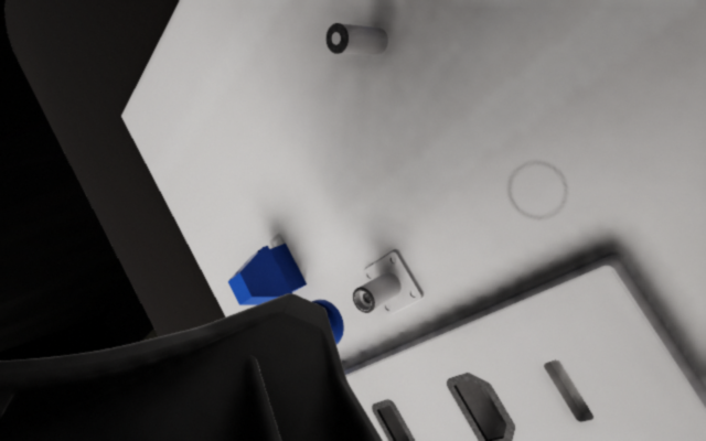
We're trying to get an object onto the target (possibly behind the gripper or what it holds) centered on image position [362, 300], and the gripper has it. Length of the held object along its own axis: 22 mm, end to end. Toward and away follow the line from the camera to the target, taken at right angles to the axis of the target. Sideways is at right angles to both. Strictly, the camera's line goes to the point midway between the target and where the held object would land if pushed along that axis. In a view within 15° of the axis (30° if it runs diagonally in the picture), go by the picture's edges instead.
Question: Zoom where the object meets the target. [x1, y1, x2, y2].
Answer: [270, 260, 390, 380]
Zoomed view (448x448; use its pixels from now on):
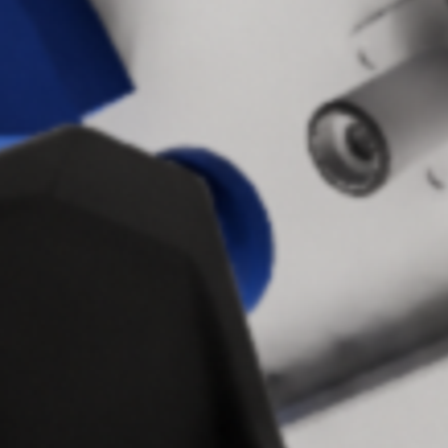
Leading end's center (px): (198, 236)
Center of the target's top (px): (344, 151)
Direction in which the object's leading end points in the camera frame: [0.50, -0.06, 0.86]
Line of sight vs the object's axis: 37°
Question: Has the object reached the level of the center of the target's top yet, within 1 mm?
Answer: No
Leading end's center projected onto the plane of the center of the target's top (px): (305, 173)
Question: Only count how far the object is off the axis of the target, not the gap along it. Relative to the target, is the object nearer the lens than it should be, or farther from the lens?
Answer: Farther
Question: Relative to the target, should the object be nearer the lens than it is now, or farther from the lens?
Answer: Nearer
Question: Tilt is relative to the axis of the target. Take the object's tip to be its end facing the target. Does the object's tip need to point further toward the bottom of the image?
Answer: No
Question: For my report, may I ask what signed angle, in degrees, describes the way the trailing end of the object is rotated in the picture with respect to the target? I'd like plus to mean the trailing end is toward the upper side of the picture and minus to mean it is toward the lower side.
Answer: +4°
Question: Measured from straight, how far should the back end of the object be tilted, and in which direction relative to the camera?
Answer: 13°, away from the camera
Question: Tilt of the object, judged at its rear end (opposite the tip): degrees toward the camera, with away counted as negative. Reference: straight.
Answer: 13°
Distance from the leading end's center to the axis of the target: 5.3 mm
